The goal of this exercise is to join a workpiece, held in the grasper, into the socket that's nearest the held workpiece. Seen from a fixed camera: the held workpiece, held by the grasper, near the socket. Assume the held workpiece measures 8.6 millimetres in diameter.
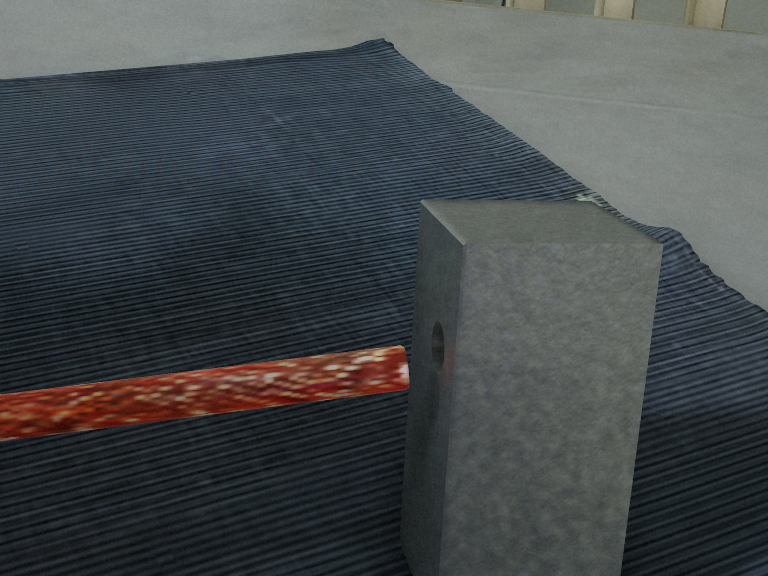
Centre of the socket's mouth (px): (437, 347)
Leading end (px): (405, 367)
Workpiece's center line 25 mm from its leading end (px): (276, 383)
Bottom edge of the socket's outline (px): (438, 374)
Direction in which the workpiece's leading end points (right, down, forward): [0.99, -0.12, 0.10]
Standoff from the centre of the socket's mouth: 7.0 mm
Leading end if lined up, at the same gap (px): (402, 347)
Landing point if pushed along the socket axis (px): (441, 366)
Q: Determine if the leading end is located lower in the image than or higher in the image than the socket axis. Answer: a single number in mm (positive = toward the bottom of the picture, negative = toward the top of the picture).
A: +3.7
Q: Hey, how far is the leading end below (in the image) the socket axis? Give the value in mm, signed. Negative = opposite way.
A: +3.7
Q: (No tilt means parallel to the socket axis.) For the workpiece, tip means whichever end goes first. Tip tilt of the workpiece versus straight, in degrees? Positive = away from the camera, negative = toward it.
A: -5°
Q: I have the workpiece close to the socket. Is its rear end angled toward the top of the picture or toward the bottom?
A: Bottom
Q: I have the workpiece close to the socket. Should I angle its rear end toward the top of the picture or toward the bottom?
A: Top
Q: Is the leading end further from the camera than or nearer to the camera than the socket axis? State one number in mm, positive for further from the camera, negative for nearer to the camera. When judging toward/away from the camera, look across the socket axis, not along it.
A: -2.4
